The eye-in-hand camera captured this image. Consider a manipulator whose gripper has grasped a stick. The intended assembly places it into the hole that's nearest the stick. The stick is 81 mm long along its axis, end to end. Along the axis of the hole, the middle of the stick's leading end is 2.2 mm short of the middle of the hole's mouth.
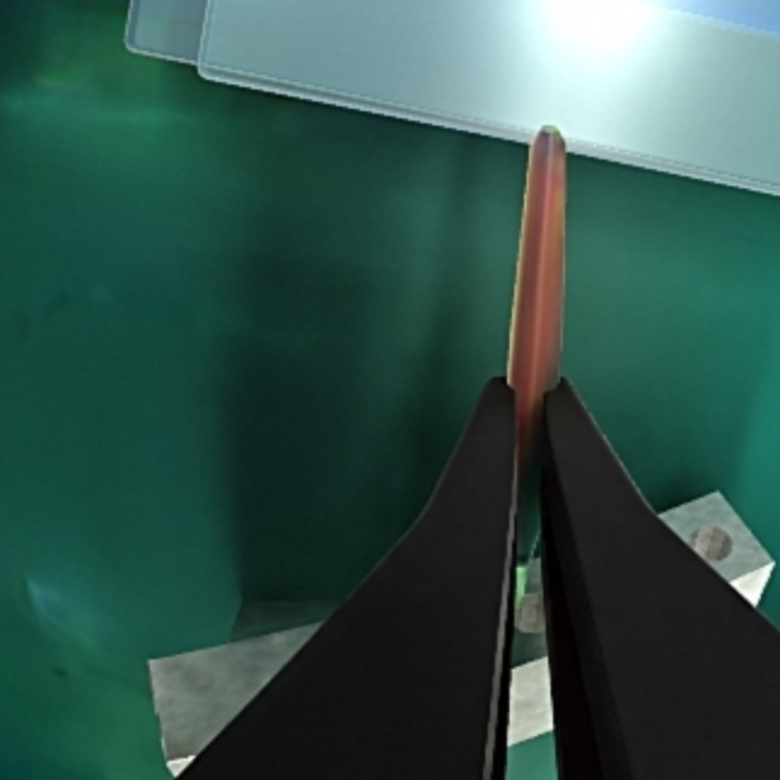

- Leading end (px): (516, 607)
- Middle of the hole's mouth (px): (531, 612)
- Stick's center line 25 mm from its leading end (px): (524, 506)
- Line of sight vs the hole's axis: 32°
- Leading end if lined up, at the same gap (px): (532, 605)
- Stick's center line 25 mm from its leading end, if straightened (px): (524, 511)
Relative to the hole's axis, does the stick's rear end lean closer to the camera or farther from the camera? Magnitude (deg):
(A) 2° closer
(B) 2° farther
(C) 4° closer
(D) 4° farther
B
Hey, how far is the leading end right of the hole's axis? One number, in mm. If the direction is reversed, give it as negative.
-2.4
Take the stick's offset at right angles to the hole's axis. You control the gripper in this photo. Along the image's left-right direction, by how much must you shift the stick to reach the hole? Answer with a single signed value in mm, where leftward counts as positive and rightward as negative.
-2.4 mm
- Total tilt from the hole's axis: 2°
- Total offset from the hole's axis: 2.5 mm
